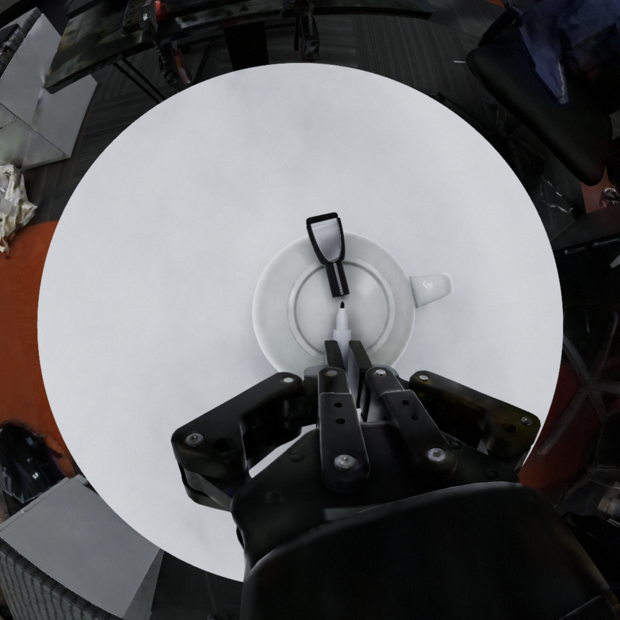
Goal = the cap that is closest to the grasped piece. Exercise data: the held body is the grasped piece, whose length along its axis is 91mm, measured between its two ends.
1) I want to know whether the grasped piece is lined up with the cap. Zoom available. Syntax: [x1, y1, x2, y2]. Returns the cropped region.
[310, 270, 410, 370]
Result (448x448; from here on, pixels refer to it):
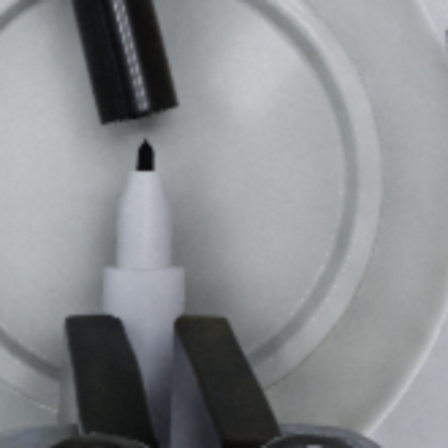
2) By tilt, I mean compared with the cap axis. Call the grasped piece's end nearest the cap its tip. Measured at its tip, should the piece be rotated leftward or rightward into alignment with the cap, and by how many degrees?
Leftward, 14°
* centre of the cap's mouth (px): (140,116)
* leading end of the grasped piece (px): (145,138)
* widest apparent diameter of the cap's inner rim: 60 px
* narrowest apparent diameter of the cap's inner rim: 2 px
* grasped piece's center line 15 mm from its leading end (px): (143,259)
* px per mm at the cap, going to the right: 8.1
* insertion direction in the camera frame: [-0.23, -0.97, 0.01]
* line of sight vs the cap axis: 88°
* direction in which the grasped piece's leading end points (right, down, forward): [0.01, -1.00, -0.01]
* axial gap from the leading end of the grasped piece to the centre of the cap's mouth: 3 mm
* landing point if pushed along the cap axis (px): (140,116)
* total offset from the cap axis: 0 mm
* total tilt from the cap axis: 14°
